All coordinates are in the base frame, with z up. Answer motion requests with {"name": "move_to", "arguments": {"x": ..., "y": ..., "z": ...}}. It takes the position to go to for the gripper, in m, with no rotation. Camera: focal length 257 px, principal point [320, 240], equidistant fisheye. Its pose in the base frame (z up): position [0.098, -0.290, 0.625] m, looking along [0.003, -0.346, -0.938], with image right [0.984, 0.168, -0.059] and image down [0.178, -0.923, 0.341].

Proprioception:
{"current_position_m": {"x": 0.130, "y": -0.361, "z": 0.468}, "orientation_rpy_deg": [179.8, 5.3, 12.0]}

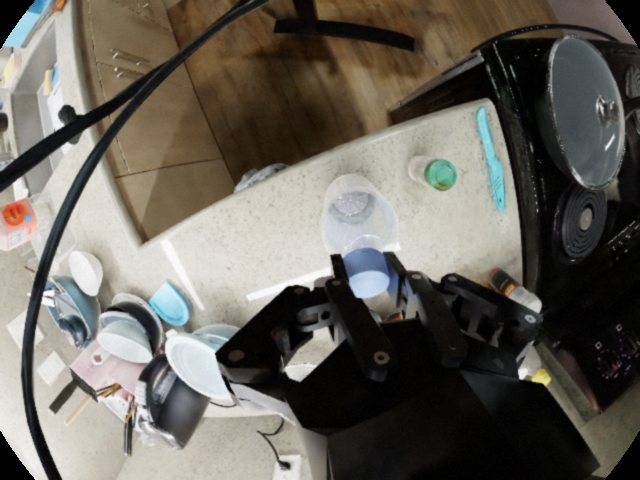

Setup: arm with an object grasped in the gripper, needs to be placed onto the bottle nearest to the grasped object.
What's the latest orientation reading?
[179.8, 5.3, 12.0]

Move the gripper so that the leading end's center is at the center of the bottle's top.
{"name": "move_to", "arguments": {"x": 0.137, "y": -0.365, "z": 0.453}}

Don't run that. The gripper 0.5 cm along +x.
{"name": "move_to", "arguments": {"x": 0.135, "y": -0.361, "z": 0.468}}
